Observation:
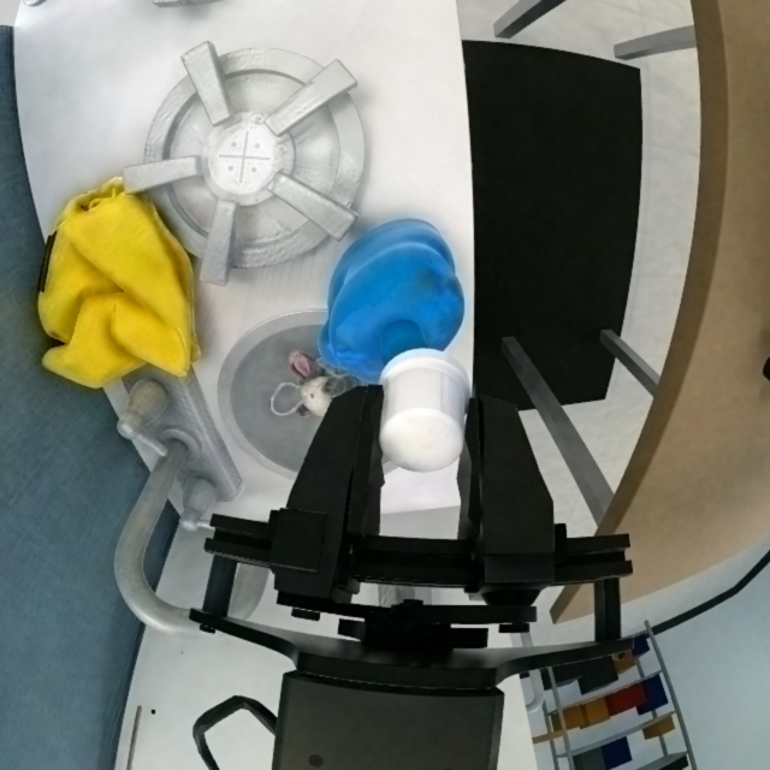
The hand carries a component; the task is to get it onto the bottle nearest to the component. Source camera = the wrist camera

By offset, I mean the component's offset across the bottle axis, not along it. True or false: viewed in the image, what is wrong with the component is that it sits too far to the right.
True

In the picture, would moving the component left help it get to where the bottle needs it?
Yes

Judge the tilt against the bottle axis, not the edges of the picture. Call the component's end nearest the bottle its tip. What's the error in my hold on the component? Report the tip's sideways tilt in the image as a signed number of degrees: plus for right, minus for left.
8°

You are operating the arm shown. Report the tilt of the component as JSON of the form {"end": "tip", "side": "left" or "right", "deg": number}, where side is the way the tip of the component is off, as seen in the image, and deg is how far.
{"end": "tip", "side": "right", "deg": 8}
